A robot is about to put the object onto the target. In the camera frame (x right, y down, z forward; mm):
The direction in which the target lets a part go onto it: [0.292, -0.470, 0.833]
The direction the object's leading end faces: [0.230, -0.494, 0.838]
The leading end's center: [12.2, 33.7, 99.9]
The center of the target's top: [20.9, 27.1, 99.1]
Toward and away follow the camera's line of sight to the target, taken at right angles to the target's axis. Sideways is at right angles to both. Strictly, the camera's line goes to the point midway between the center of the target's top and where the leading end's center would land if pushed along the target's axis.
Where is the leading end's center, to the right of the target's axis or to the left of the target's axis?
Left
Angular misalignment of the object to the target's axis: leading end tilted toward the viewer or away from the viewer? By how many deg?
Toward, 0.8 deg
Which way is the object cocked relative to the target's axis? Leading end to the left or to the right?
Left
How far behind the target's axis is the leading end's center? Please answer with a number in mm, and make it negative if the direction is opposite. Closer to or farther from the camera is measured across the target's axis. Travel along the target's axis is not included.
6.6
